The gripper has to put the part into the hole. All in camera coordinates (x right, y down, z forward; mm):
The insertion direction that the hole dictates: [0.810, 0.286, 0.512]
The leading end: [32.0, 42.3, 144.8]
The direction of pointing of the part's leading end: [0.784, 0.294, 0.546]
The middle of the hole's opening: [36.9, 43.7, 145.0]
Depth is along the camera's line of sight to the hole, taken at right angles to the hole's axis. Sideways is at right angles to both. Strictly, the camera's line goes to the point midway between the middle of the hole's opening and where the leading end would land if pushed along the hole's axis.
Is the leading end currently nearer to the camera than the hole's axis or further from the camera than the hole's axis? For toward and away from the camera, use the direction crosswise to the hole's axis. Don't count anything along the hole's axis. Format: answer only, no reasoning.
Further
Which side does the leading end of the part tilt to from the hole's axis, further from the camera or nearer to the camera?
Further
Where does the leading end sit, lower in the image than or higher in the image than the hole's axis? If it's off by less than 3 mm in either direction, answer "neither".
neither
